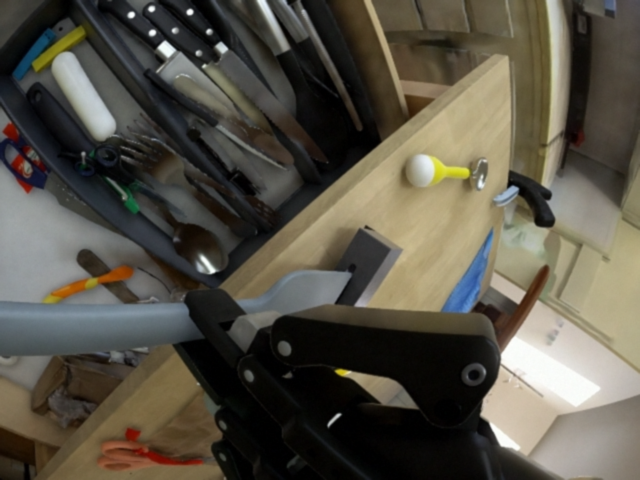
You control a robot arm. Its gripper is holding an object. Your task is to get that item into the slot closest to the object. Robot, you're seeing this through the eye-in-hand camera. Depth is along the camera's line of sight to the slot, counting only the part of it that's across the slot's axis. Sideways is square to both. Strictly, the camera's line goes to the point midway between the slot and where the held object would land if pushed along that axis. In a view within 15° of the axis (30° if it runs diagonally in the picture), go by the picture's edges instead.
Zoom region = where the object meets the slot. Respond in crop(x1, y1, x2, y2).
crop(60, 90, 450, 480)
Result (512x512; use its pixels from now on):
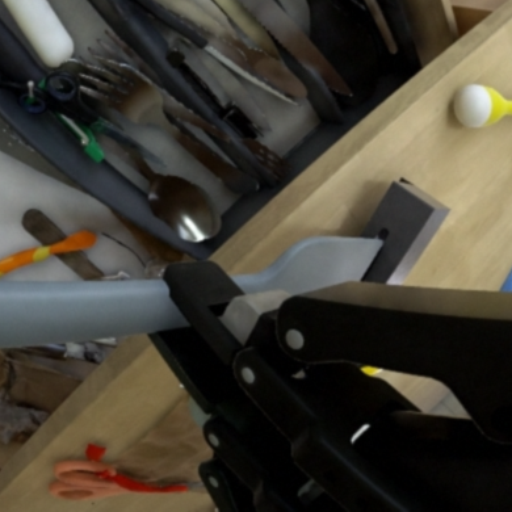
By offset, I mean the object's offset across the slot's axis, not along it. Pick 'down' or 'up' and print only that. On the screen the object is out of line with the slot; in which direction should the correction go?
up
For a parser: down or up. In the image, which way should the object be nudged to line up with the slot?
up
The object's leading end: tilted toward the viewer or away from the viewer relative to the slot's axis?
toward
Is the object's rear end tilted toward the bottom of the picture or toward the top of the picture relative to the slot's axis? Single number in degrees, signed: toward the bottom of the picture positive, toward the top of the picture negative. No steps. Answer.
-4
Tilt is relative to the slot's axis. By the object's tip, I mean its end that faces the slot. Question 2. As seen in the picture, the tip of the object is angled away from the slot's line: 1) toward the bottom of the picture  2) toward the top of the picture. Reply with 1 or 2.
1
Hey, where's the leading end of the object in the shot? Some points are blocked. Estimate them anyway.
[359, 278]
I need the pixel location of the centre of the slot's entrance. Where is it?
[359, 273]
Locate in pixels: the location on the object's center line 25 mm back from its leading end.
[334, 283]
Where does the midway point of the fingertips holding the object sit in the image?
[177, 297]
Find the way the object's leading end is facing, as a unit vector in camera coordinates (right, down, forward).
[0.56, 0.09, 0.82]
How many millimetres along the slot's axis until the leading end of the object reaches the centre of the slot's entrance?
2 mm
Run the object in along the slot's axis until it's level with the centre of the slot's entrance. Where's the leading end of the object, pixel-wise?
[361, 278]
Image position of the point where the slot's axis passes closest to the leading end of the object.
[357, 273]
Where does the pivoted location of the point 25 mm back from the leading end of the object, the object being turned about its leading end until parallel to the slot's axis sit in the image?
[337, 286]
